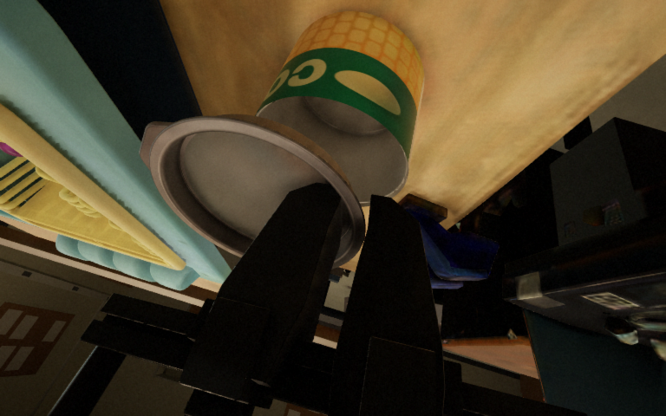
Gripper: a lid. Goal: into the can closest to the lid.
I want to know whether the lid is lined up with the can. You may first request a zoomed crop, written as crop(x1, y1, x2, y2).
crop(140, 0, 510, 370)
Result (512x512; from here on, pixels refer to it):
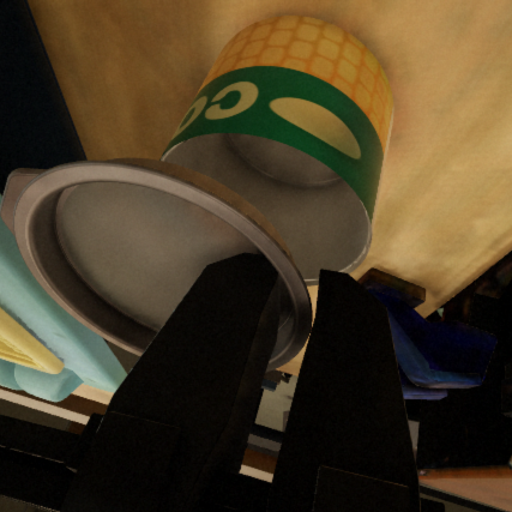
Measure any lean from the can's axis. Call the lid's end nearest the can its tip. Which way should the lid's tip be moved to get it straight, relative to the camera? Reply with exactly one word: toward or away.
toward
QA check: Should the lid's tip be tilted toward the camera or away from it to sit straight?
The tip should be tilted 10° toward the camera.
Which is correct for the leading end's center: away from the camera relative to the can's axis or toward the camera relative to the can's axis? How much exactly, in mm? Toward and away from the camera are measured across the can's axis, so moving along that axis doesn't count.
Toward, 11.8 mm
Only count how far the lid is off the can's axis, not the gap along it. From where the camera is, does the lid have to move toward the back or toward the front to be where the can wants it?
back
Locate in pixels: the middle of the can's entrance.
[260, 222]
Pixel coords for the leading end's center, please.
[179, 269]
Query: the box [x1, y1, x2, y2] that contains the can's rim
[159, 132, 367, 280]
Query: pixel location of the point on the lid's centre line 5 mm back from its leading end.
[170, 286]
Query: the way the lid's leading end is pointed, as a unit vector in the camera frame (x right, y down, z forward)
[0.23, -0.75, 0.62]
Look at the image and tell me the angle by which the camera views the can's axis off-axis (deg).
53°
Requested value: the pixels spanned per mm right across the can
3.4
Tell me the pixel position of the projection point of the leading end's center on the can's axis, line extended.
[228, 310]
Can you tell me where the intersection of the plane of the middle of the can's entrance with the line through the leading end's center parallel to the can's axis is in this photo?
[221, 176]
